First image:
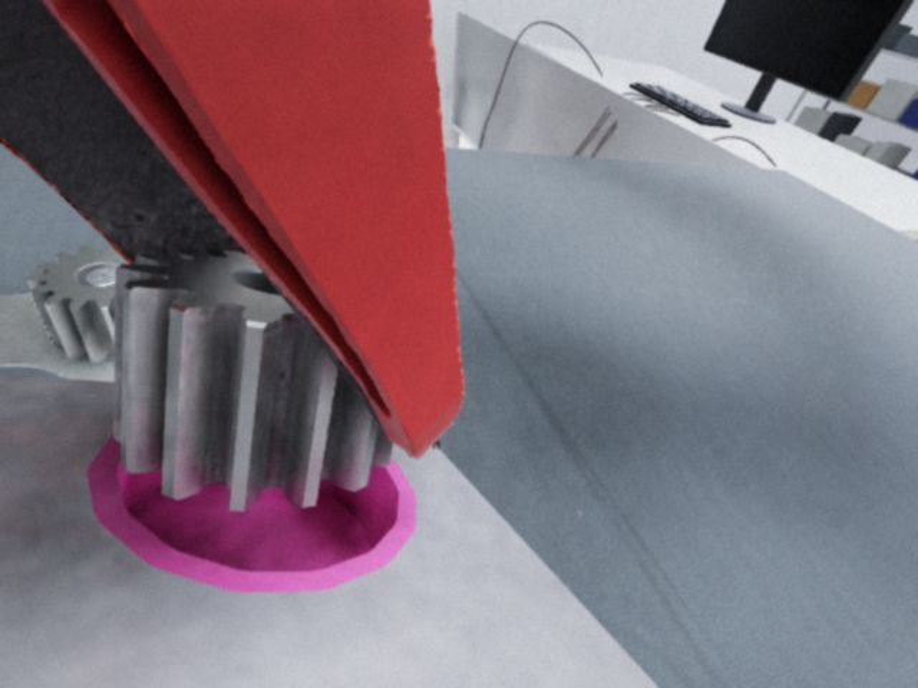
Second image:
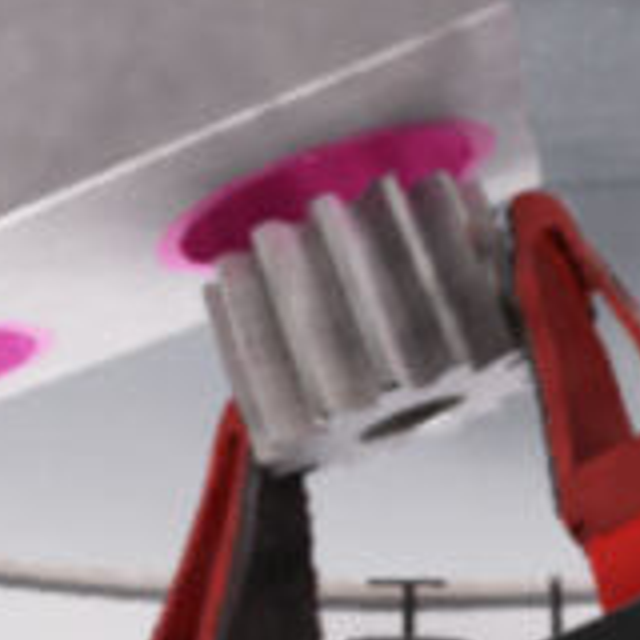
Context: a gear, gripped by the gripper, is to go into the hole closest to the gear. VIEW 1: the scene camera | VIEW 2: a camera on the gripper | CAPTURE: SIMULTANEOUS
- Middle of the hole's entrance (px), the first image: (275, 473)
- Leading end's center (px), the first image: (269, 430)
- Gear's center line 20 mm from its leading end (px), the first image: (282, 317)
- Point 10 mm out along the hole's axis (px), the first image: (290, 423)
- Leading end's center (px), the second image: (347, 251)
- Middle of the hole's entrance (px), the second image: (328, 204)
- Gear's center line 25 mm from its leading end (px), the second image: (411, 415)
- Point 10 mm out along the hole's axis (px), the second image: (352, 268)
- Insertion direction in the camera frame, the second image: [-0.36, -0.87, 0.33]
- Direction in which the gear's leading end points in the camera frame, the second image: [-0.36, -0.81, 0.46]
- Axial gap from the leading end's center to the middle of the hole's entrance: 8.1 mm
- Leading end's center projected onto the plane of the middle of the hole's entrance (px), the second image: (327, 198)
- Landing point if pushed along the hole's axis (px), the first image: (257, 471)

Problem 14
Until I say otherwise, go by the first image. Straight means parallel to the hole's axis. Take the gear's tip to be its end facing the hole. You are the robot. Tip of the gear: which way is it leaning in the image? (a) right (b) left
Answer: a

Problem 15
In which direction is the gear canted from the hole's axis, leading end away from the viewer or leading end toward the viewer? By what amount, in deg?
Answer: Away, 1°
